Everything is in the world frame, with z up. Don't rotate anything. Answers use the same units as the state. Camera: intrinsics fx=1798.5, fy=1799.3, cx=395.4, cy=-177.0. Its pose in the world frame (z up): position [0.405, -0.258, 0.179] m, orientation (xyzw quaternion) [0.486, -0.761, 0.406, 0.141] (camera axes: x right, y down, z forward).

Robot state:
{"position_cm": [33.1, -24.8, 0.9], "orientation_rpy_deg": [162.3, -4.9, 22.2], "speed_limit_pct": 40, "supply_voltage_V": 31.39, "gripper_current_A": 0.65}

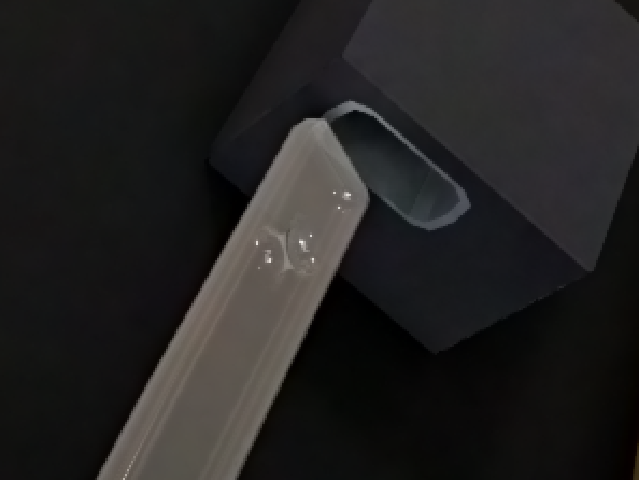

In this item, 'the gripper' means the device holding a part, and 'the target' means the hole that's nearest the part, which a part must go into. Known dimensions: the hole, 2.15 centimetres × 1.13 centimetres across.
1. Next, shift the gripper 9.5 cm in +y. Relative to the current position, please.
[0.0, 9.5, 0.0]
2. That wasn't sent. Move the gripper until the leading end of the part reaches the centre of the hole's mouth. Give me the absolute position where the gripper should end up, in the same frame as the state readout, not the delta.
[32.6, -25.4, 1.2]
